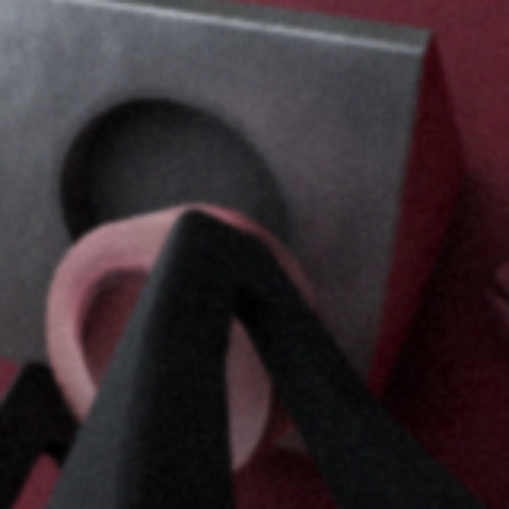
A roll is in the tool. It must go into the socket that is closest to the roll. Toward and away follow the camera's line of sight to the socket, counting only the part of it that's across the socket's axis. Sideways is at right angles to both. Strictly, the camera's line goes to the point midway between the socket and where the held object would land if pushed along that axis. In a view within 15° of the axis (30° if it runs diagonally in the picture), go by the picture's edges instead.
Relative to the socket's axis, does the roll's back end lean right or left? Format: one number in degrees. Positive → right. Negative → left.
-18.7
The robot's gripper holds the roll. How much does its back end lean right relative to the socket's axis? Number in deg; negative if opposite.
-18.7
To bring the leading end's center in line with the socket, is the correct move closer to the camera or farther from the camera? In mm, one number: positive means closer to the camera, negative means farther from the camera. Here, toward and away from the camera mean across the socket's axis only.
3.7
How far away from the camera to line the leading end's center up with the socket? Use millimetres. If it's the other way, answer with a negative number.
-3.7
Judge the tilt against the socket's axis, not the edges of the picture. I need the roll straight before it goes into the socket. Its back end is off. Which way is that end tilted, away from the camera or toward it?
Toward the camera.
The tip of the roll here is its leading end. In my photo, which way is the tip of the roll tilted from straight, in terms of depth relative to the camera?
Away from the camera
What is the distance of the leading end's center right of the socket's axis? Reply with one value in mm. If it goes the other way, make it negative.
18.7
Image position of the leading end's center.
(211, 330)
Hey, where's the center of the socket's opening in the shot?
(167, 217)
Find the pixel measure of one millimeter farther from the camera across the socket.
4.4
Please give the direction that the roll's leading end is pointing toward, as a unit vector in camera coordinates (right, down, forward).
[0.56, 0.01, 0.83]
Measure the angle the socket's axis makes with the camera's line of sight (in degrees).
35.1
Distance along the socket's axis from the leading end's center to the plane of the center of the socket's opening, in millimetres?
13.5 mm
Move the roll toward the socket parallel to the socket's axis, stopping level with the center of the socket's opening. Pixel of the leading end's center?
(236, 292)
